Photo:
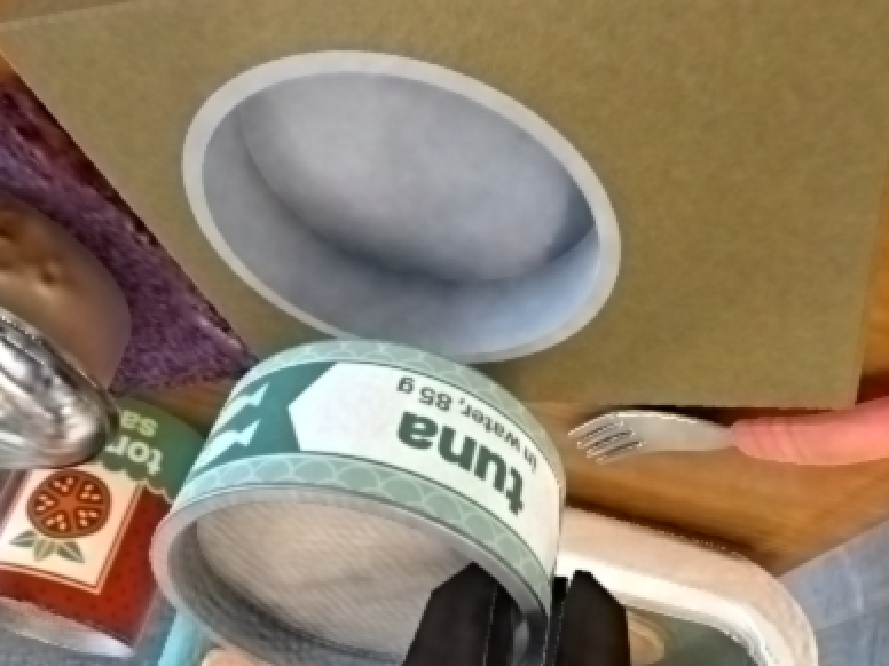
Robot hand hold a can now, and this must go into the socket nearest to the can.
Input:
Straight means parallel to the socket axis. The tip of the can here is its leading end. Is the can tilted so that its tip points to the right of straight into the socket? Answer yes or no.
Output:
yes

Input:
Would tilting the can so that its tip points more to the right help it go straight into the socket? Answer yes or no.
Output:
no

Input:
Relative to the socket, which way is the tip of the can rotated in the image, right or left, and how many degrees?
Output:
Right, 2 degrees

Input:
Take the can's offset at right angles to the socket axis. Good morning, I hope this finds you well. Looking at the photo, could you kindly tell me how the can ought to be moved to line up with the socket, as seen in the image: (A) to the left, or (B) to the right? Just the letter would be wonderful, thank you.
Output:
A

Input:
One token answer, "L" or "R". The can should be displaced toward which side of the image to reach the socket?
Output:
L

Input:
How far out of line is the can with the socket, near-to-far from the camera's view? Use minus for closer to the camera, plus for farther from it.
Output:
+29.2 mm

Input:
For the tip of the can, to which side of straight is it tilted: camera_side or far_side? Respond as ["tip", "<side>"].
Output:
["tip", "far_side"]

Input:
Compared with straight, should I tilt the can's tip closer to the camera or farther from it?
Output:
Closer to the camera.
